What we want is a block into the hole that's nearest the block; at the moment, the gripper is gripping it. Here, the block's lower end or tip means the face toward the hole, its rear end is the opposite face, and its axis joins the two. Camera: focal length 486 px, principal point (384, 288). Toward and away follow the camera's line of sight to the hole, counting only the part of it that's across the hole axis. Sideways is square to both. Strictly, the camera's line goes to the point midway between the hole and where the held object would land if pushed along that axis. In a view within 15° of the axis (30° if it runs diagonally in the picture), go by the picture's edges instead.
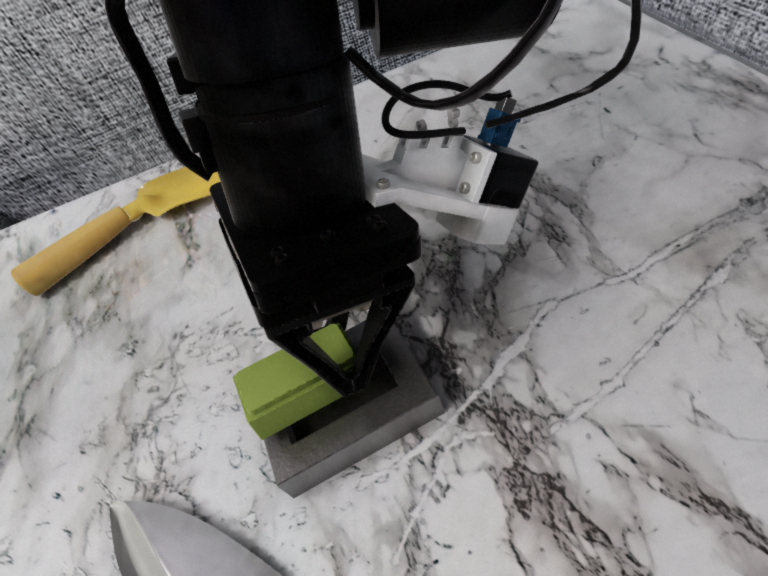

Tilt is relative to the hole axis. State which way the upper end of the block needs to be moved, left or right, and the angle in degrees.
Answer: Left, 5.5 degrees
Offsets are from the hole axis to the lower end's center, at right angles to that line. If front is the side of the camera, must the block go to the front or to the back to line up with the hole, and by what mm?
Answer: To the front, 9 mm.
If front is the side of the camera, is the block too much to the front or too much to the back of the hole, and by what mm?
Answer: Too much to the back, 9 mm.
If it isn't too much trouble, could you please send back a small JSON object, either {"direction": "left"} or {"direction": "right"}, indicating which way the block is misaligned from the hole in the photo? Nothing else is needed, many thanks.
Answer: {"direction": "left"}
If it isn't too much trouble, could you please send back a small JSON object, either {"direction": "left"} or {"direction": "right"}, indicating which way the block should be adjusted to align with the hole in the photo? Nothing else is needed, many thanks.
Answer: {"direction": "right"}
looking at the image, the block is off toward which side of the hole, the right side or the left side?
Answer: the left side
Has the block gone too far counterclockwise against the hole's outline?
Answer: Yes
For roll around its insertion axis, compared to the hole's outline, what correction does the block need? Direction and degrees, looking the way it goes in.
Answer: Clockwise 3.1°
